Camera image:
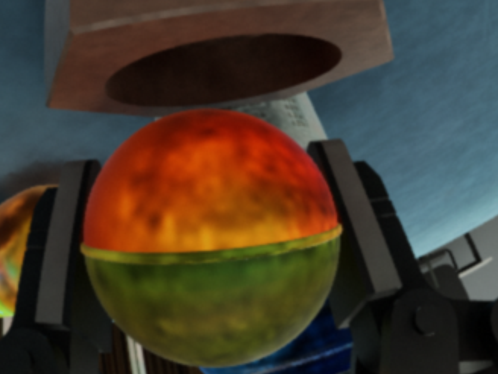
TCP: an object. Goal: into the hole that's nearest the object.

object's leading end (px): (202, 112)
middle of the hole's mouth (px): (224, 79)
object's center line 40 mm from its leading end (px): (218, 313)
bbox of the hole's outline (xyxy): [103, 33, 341, 106]
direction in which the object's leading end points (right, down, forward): [-0.09, -0.98, 0.17]
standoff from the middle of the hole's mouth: 5 mm
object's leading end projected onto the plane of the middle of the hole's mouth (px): (198, 87)
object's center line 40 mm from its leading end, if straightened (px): (234, 306)
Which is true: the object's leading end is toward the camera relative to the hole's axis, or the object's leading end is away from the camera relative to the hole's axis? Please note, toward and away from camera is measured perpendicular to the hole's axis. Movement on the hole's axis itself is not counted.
away
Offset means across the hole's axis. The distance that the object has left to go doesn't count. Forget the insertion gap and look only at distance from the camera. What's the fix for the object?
Move it toward the camera.
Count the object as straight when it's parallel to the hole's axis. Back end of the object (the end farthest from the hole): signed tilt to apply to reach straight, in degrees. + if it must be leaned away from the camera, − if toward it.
4.3°
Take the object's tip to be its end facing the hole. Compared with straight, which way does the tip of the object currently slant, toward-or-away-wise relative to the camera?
Away from the camera
